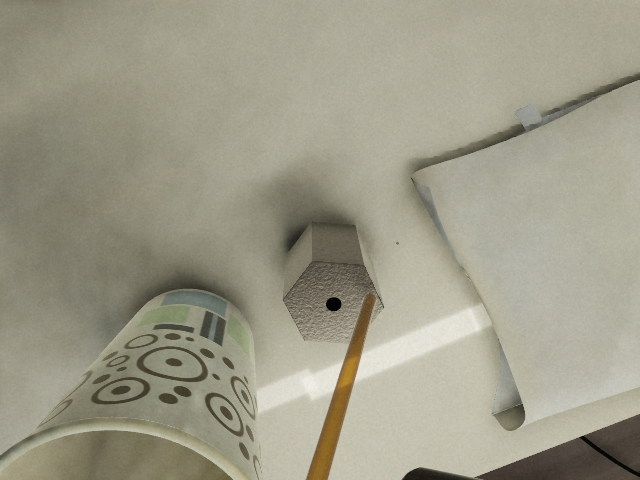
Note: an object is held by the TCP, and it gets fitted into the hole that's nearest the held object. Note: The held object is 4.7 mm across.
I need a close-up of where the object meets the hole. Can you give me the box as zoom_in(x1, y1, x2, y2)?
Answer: zoom_in(310, 220, 460, 370)
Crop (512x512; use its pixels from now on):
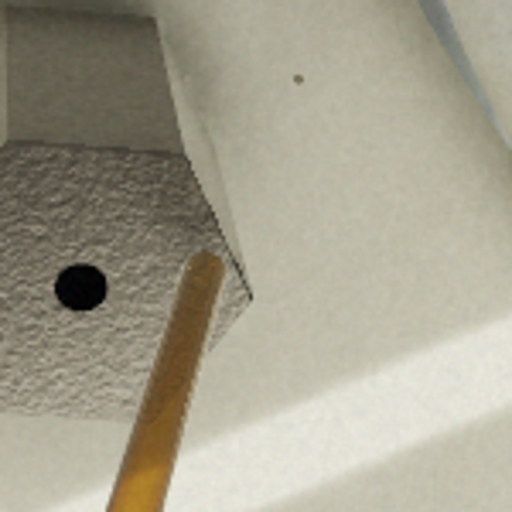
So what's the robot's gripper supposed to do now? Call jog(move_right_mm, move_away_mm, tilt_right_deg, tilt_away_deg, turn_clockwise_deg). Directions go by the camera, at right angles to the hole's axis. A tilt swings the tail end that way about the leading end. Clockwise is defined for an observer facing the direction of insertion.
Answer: jog(-13.5, 2.0, 12, 2, 0)
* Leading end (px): (205, 268)
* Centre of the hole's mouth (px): (81, 287)
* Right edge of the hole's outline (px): (108, 283)
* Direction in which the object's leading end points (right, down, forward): [0.20, -0.33, 0.92]
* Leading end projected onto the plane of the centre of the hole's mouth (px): (202, 253)
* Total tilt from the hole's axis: 12°
